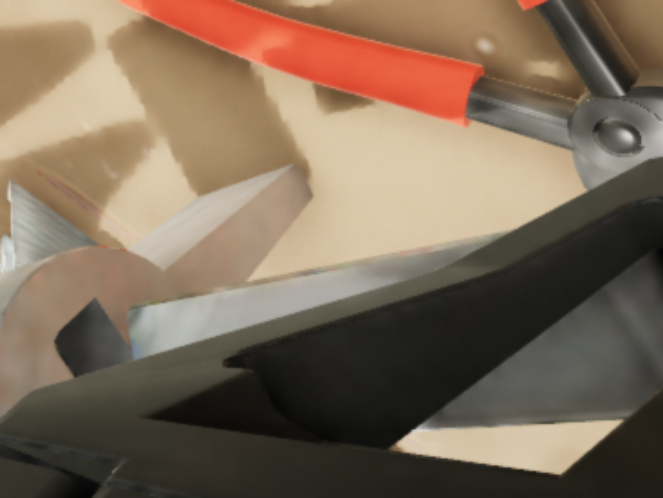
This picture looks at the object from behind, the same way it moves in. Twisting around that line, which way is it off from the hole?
Clockwise.
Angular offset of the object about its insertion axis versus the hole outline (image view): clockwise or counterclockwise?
clockwise
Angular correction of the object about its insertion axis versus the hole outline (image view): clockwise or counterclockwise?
counterclockwise
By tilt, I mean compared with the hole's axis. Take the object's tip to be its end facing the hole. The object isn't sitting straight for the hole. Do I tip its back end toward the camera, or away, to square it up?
Toward
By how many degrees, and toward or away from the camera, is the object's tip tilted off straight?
7 degrees, toward the camera.
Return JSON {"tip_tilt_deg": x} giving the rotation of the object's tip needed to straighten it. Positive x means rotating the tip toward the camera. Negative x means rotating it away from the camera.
{"tip_tilt_deg": -7}
